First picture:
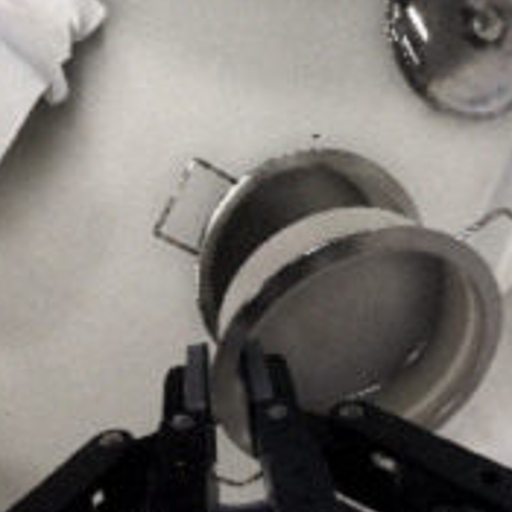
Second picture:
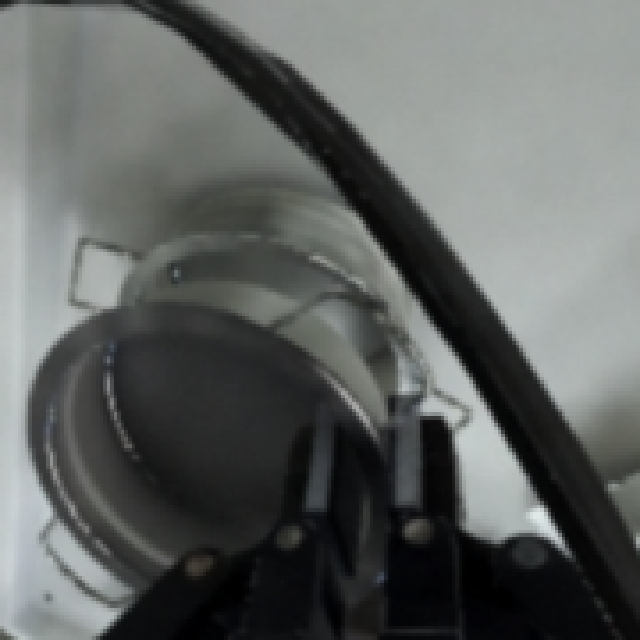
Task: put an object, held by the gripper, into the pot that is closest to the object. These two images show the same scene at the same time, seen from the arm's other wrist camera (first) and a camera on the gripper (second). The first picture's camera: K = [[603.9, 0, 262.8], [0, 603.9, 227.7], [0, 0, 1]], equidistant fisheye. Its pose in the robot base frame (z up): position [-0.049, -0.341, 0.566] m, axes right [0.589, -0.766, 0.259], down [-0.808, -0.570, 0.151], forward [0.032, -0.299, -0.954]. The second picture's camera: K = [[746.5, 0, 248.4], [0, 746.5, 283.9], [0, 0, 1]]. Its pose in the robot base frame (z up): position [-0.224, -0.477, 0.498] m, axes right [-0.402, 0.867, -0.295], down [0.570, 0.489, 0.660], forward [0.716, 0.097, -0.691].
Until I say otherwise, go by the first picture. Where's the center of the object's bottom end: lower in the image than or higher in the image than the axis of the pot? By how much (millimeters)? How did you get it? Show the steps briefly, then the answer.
Leading end at (337, 315), pot at (320, 274)
Gap along the axis ≈ 28.8 mm
Pushed straight in, it lands at (310, 294)
Its miss has a component of 19.6 px toward the bottom of the picture
Scale that way ≈ 2.46 px/mm
Offset = 19.6 / 2.46 = 8.0 mm
Final answer: lower, 8.0 mm
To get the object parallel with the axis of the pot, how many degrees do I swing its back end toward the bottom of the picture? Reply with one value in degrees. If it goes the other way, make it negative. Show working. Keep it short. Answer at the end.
Leading end at (337, 315)
30 mm back along its center line: (367, 368)
If it were straight, that would be at (373, 342)
The difference has a component of 26.9 px toward the bottom of the picture
At about 3.01 px/mm, that's 26.9 / 3.01 = 8.9 mm
Its back end leans asin(8.9 / 30) = 17° that way, so its leading end points toward the top of the picture
Final answer: -17
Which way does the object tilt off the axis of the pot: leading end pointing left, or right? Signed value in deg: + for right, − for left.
2
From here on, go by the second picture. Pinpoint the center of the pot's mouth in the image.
(260, 358)
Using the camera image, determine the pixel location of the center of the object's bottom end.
(239, 415)
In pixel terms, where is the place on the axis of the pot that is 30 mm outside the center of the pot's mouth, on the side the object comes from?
(231, 434)
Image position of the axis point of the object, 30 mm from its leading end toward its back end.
(199, 483)
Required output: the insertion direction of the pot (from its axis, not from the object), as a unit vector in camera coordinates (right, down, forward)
[0.30, -0.66, 0.69]
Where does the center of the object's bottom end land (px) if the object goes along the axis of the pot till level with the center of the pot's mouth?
(267, 342)
